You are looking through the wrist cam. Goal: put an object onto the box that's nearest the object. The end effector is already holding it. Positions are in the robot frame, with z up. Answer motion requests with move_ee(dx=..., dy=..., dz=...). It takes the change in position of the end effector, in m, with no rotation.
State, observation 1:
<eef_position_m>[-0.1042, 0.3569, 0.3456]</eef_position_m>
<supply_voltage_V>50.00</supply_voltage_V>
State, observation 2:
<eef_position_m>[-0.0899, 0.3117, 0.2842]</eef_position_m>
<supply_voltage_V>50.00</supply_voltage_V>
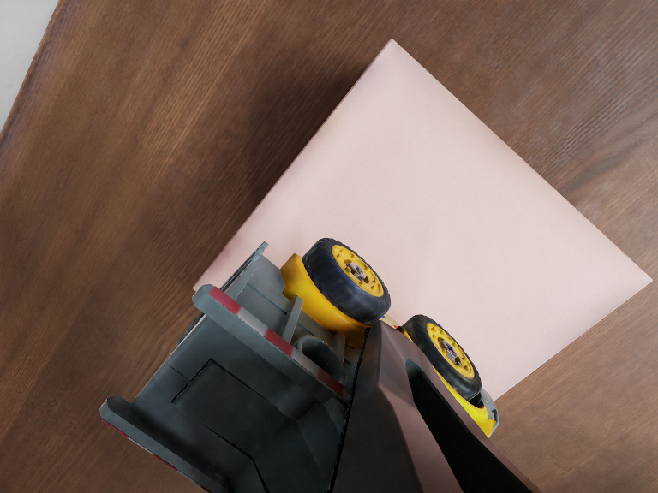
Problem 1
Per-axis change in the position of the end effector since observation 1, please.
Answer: [0.0143, -0.0452, -0.0614]
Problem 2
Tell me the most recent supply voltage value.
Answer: 50.00 V
